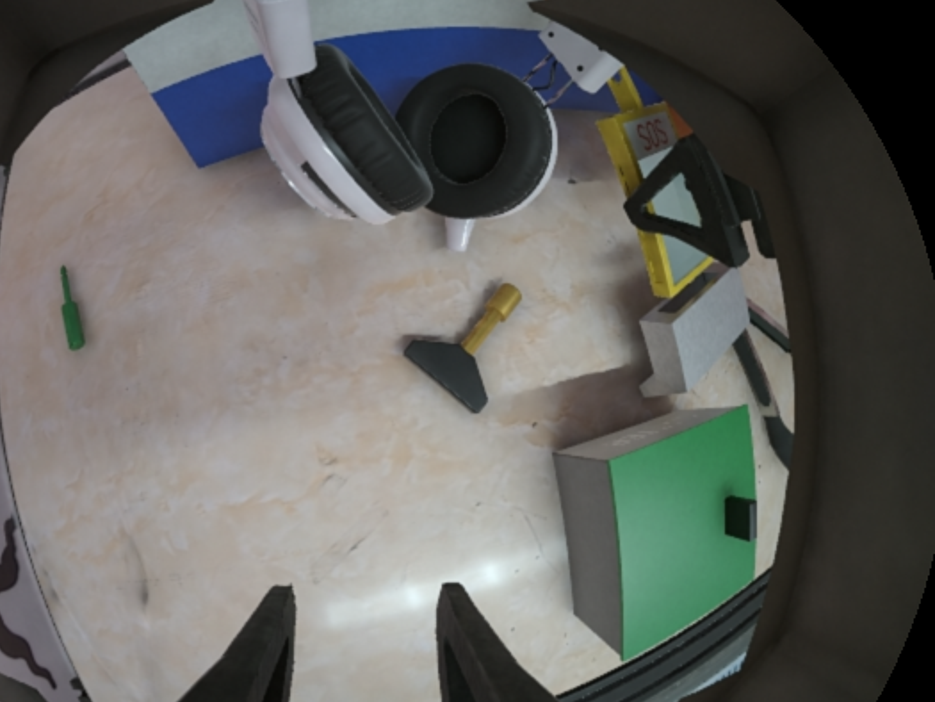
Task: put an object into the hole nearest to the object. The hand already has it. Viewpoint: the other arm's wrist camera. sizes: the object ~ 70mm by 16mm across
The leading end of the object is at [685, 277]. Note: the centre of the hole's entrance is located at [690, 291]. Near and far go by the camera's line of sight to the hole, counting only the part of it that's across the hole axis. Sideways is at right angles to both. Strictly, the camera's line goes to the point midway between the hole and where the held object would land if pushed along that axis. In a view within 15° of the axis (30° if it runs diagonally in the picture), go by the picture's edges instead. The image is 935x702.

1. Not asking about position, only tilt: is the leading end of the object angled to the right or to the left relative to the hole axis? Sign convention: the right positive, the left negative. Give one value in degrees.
-5.3
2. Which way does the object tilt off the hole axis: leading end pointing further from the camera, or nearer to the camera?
Further
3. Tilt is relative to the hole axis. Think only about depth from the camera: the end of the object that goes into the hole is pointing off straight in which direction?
Away from the camera
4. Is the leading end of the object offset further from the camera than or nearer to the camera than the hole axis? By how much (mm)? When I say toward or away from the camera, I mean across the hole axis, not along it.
Hard to tell from this view: probably between 9.0 mm nearer and 7.0 mm further. A closer look or another angle would help.
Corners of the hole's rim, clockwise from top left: [656, 311], [702, 272], [720, 272], [675, 313]
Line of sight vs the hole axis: 69.9°
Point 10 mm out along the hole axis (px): [686, 278]
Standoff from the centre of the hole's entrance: 9.5 mm
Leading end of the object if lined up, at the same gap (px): [687, 278]
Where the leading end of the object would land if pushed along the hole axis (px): [689, 289]
